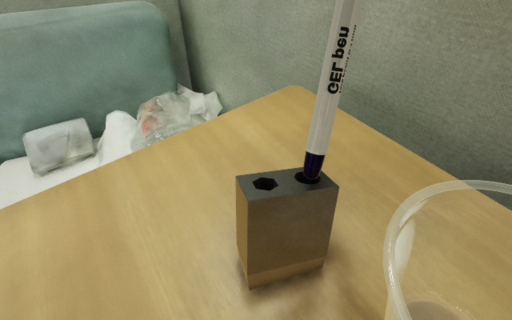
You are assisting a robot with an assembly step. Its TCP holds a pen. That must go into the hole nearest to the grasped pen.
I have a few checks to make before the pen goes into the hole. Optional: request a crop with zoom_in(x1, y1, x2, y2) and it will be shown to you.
zoom_in(260, 110, 360, 210)
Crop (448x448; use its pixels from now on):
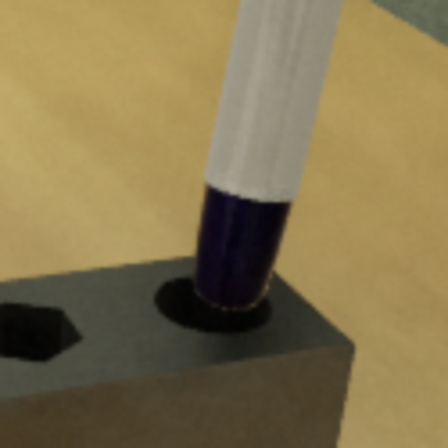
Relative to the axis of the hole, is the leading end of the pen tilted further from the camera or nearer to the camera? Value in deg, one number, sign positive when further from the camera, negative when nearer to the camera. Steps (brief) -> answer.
If it were straight, the pen would be seen about 61° from end-on
It's seen about 69° from end-on
Its rear end leans 69 - 61 = 8° further from the camera, so its leading end points nearer to the camera
Final answer: -8
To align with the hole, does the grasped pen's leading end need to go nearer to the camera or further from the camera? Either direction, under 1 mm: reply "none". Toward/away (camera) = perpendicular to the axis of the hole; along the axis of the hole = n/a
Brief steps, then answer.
Leading end at [224, 304], hole at [212, 303]
Gap along the axis ≈ 2.4 mm
Pushed straight in, it lands at [222, 322]
Its miss has a component of 17.1 px nearer to the camera
Scale that way ≈ 4.15 px/mm
Offset = 17.1 / 4.15 = 4.1 mm
Final answer: Further
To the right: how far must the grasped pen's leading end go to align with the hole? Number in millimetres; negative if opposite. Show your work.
Leading end at [224, 304], hole at [212, 303]
Gap along the axis ≈ 2.4 mm
Pushed straight in, it lands at [222, 322]
Its miss has a component of 11.5 px to the right
Scale that way ≈ 8.6 px/mm
Offset = 11.5 / 8.6 = 1.3 mm
Final answer: -1.3
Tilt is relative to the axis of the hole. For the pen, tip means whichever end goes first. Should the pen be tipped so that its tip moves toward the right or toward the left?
Its tip should move toward the right.
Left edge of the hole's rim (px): [154, 295]
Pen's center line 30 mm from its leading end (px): [281, 48]
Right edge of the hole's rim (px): [272, 311]
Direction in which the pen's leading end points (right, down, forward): [-0.14, 0.93, 0.34]
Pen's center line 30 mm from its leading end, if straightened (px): [255, 53]
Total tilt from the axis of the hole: 9°
